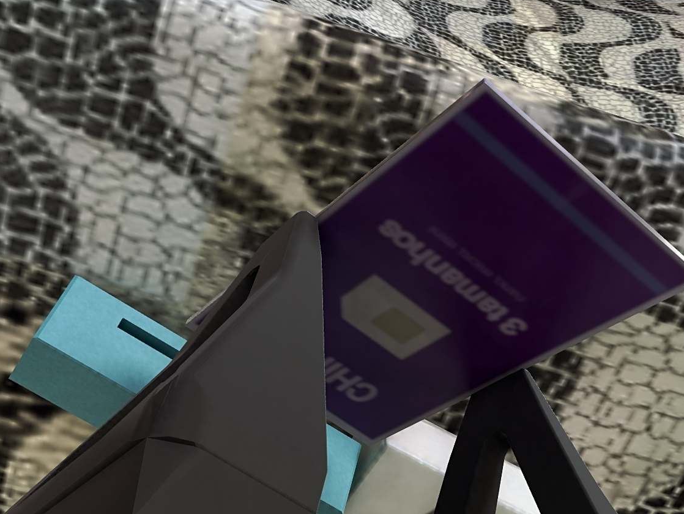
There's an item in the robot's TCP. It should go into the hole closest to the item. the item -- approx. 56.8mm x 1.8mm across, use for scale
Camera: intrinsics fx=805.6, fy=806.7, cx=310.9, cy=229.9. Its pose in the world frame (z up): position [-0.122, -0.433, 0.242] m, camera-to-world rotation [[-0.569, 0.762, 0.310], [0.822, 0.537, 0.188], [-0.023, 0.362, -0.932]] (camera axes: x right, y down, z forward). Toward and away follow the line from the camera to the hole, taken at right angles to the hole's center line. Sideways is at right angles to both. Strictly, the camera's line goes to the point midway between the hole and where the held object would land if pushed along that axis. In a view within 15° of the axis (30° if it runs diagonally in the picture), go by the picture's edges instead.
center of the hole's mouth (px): (219, 381)
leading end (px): (281, 385)
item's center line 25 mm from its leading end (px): (349, 343)
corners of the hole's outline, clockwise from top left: (122, 317), (315, 431), (312, 441), (117, 327)

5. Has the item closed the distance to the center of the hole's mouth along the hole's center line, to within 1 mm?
no
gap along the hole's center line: 16 mm
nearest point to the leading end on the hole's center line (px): (248, 354)
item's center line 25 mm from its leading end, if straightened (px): (336, 341)
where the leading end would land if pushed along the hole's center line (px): (251, 410)

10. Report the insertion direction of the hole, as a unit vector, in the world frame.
[0.89, 0.00, -0.45]

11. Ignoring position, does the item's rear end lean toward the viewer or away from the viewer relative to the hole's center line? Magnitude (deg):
7 degrees away

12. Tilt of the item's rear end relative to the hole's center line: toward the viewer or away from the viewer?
away

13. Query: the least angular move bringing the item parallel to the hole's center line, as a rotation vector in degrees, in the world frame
[3, 4, 6]

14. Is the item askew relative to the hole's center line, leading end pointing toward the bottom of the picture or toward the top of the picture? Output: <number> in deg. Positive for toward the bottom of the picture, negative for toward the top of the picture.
-5

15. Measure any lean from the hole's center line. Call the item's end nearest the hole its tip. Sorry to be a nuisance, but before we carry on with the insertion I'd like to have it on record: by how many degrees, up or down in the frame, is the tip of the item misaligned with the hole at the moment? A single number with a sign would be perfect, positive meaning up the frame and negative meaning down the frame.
+5°

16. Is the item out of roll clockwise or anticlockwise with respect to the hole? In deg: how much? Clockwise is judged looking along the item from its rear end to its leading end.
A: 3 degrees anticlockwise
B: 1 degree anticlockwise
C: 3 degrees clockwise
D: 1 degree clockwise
A

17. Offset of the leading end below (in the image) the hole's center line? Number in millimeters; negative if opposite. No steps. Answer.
11

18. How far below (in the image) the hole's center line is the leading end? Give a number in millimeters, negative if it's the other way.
11

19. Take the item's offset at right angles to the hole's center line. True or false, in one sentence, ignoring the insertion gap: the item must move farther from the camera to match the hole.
False, it must not move farther from the camera.

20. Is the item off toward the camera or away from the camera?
away from the camera
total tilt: 8 degrees
